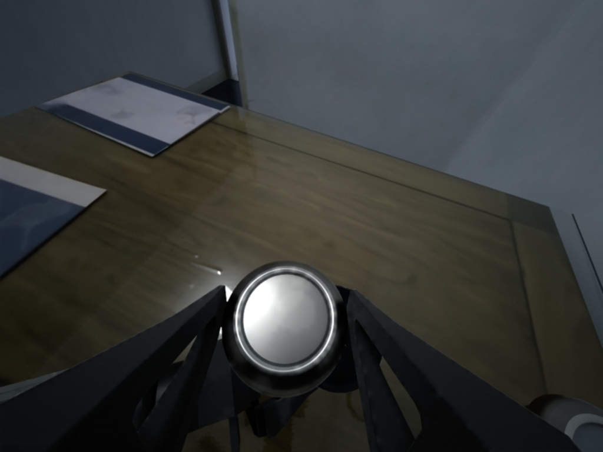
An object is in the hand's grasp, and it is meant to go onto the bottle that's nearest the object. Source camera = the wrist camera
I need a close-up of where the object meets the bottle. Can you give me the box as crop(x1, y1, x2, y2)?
crop(70, 82, 440, 452)
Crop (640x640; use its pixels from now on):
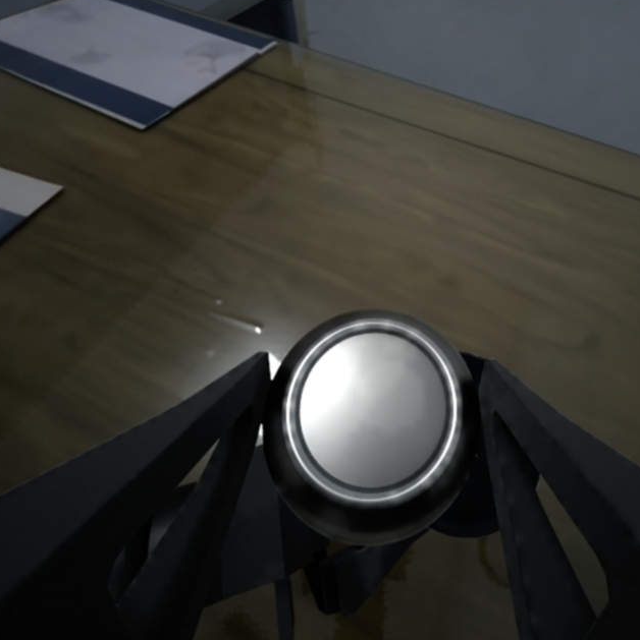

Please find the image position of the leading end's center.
x=373, y=410

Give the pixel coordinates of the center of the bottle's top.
x=459, y=431

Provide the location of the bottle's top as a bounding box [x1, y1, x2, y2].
[376, 350, 543, 538]

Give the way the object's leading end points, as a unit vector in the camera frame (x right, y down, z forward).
[-0.06, 0.59, 0.81]

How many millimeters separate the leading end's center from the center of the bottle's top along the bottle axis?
20.1 mm

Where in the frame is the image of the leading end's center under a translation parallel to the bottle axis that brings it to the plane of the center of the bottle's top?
x=373, y=423

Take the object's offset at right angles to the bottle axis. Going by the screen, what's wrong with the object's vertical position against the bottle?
It's high

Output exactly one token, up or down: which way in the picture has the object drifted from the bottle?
up

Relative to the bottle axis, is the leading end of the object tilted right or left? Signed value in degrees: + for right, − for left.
+0.5

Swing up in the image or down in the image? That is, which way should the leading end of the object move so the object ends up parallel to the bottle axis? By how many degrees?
up, 0.5 degrees

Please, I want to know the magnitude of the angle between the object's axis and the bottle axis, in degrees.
0.7 degrees
